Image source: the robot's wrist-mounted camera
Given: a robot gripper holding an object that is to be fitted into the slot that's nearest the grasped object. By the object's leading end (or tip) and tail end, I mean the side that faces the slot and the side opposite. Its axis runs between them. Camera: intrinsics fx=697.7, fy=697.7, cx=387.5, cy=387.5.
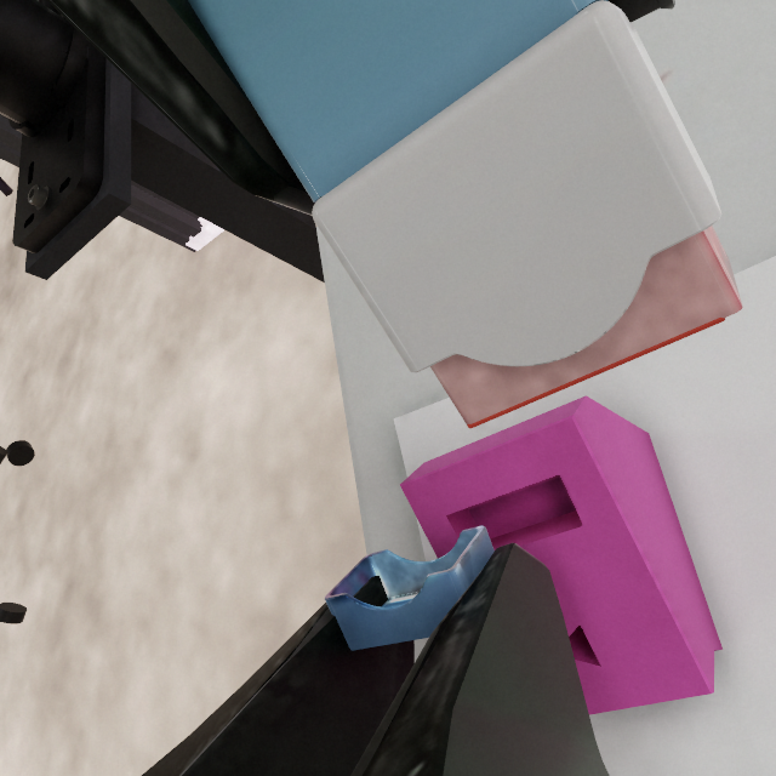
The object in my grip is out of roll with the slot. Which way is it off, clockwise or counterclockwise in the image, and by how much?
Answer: Clockwise, by 4.5°.
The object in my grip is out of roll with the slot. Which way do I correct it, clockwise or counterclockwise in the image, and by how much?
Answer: Counterclockwise, by 4.5°.
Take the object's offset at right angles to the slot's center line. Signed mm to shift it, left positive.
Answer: -7.4 mm
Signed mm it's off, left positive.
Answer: 7.4 mm
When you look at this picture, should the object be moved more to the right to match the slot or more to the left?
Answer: right
